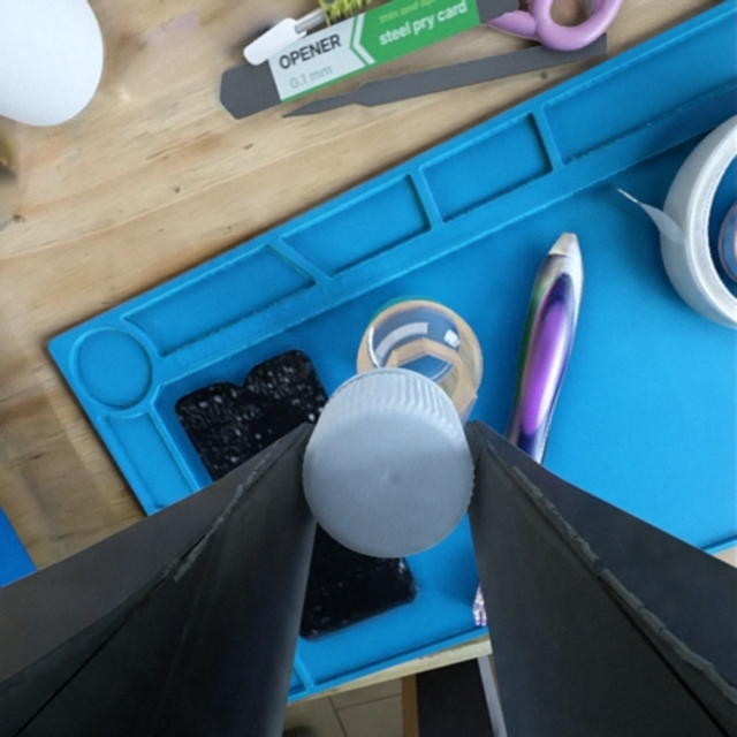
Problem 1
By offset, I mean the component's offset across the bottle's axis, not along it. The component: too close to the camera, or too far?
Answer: Too far
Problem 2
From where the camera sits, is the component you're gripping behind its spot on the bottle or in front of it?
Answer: Behind
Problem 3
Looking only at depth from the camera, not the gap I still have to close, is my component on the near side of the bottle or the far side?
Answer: It's on the far side.
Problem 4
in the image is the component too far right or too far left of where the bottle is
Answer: too far left
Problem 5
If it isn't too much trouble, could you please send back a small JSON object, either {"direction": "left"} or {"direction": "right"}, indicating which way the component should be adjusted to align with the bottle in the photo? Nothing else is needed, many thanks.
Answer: {"direction": "right"}
